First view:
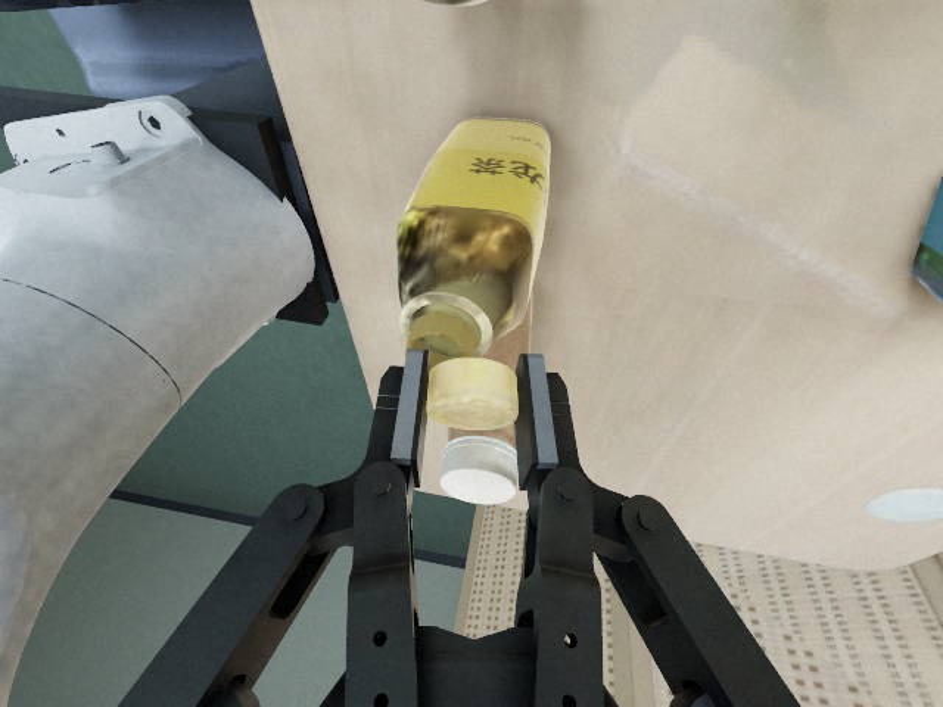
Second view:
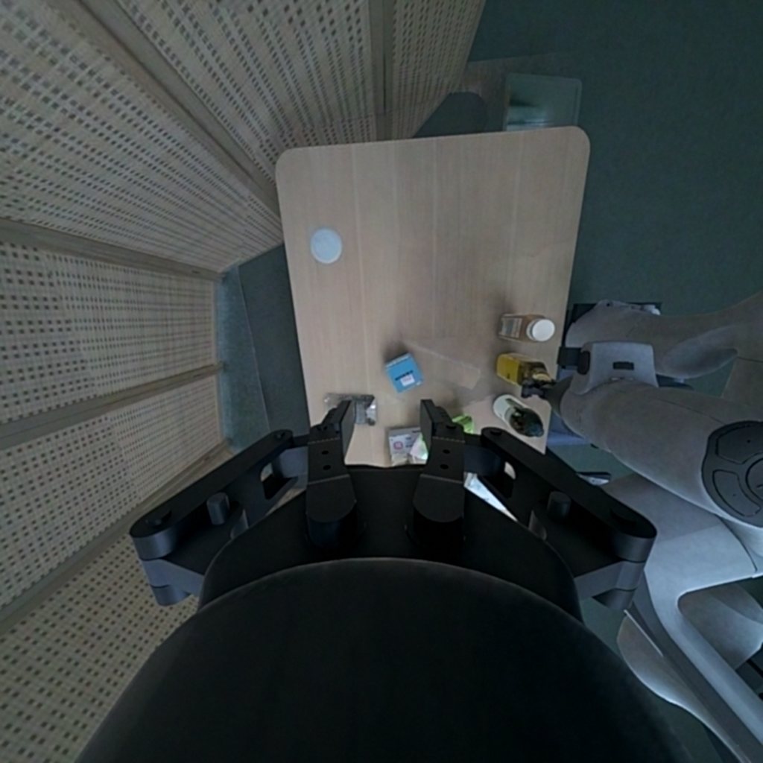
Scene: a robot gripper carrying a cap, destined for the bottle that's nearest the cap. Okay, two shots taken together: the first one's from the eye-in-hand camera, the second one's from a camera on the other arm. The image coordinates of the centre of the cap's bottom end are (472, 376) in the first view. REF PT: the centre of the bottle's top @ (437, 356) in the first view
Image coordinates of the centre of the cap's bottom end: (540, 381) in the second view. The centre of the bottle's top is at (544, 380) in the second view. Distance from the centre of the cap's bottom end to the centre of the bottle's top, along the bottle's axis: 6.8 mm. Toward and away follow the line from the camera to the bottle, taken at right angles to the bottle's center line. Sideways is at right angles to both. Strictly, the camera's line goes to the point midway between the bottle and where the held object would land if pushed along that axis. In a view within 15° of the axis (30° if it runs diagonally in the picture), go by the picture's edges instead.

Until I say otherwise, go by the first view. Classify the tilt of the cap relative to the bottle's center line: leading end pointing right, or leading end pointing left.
Left
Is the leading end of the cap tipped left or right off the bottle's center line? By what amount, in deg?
Left, 11 deg
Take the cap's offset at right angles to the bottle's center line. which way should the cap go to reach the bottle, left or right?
left
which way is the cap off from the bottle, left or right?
right
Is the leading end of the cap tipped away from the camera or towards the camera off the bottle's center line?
Towards
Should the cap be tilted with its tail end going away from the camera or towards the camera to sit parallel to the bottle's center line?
Towards
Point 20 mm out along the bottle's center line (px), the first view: (422, 402)
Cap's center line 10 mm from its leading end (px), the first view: (471, 404)
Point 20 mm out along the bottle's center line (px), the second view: (551, 382)
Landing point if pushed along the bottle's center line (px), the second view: (538, 380)
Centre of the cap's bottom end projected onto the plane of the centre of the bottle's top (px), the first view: (475, 362)
